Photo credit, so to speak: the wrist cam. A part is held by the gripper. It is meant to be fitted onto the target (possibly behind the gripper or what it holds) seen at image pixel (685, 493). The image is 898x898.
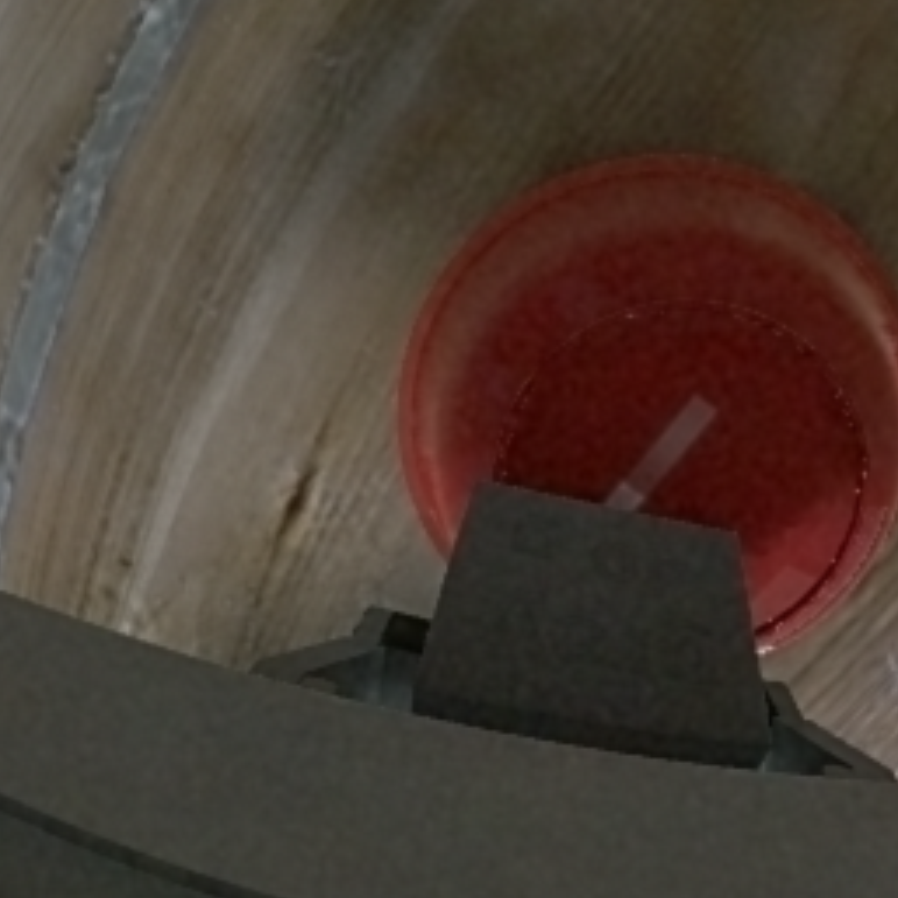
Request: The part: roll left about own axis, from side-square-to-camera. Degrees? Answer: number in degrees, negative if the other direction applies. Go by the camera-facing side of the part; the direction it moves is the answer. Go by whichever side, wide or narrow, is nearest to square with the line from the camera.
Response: -8
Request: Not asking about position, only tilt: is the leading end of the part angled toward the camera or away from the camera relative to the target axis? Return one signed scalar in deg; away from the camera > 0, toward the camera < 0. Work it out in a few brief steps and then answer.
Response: Leading end at (580, 602)
30 mm back along its center line: (571, 710)
If it were straight, that would be at (576, 680)
The difference has a component of 32.7 px away from the camera
At about 4.43 px/mm, that's 32.7 / 4.43 = 7.4 mm
Its tail end leans asin(7.4 / 30) = 14° that way, so its leading end points toward the camera
Answer: -14
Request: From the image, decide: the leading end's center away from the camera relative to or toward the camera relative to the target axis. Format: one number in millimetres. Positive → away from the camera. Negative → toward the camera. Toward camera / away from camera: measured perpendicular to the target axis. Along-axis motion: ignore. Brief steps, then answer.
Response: Leading end at (580, 602), target at (685, 493)
Gap along the axis ≈ 23.0 mm
Pushed straight on, it lands at (583, 557)
Its miss has a component of 54.6 px away from the camera
Scale that way ≈ 3.87 px/mm
Offset = 54.6 / 3.87 = 14.1 mm
Answer: +14.1
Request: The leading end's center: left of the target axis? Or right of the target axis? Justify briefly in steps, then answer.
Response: Leading end at (580, 602), target at (685, 493)
Gap along the axis ≈ 23.0 mm
Pushed straight on, it lands at (583, 557)
Its miss has a component of 107.4 px left
Scale that way ≈ 4.2 px/mm
Offset = 107.4 / 4.2 = 25.6 mm
Answer: left
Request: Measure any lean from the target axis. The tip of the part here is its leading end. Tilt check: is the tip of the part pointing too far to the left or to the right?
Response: right
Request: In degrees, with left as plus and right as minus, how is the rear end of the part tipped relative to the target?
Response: +3°
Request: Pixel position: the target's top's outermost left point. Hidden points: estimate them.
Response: (538, 507)
